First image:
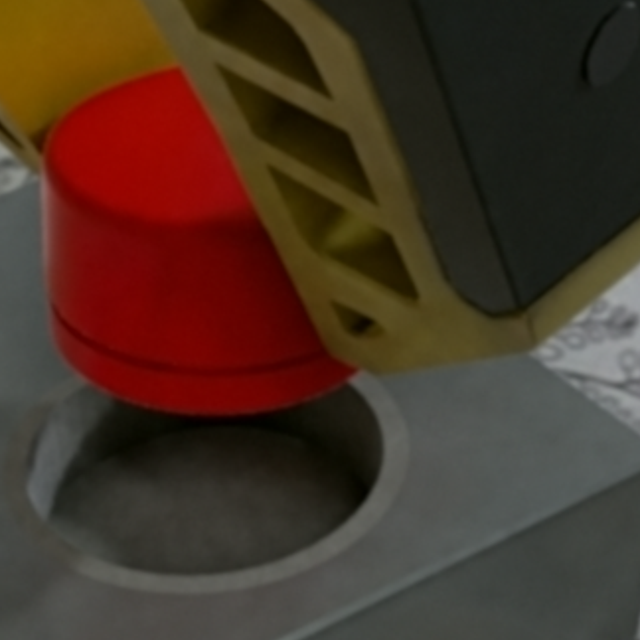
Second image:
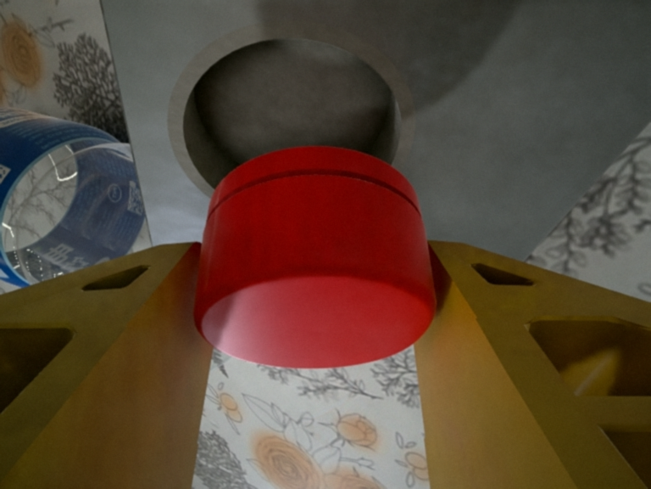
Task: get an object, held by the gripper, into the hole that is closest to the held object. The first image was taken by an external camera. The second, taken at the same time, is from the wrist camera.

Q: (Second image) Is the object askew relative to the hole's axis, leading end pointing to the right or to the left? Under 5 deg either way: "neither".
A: neither
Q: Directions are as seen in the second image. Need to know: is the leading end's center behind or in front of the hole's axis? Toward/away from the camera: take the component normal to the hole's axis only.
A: behind
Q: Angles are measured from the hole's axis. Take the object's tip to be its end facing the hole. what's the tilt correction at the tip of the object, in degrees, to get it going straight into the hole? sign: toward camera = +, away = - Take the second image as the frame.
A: -4°
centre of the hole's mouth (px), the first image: [201, 452]
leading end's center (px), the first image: [219, 315]
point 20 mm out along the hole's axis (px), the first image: [188, 261]
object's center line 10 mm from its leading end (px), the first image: [221, 211]
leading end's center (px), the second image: [314, 222]
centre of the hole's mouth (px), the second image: [294, 145]
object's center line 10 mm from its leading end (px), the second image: [316, 283]
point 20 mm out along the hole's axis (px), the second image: [293, 252]
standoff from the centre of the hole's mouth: 10.7 mm
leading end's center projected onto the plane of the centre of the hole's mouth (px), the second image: [313, 172]
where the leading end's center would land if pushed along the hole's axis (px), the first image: [224, 412]
